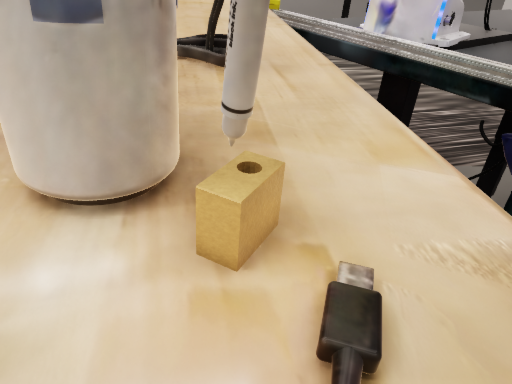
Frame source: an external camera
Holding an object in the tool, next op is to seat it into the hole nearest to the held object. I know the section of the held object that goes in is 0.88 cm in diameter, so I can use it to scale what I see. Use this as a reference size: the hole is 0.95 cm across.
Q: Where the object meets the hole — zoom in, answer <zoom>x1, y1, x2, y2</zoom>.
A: <zoom>140, 50, 310, 220</zoom>
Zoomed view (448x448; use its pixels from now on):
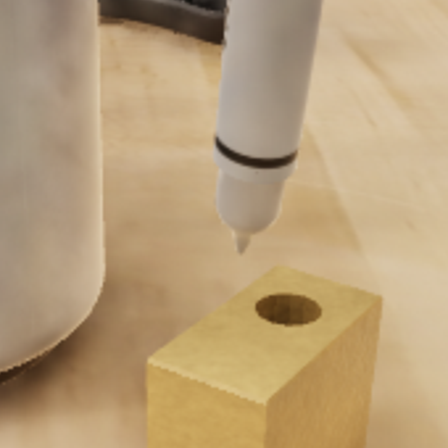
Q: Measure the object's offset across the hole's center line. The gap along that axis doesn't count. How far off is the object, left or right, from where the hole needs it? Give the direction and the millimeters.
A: 7.0 mm left
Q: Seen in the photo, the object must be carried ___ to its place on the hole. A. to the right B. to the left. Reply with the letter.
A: A
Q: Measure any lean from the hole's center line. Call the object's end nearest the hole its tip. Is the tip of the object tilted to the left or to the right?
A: The tip is tilted to the left.
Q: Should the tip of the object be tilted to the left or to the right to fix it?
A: The tip should be tilted to the right.
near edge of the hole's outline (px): (288,326)
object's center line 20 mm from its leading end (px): (259,123)
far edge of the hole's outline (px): (288,293)
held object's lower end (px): (240,252)
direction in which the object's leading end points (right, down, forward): [-0.16, 0.70, 0.69]
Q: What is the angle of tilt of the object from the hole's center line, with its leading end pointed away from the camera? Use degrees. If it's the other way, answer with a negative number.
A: +13
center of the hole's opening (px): (288,309)
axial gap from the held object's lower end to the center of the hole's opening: 8.0 mm
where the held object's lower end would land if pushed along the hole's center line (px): (238,304)
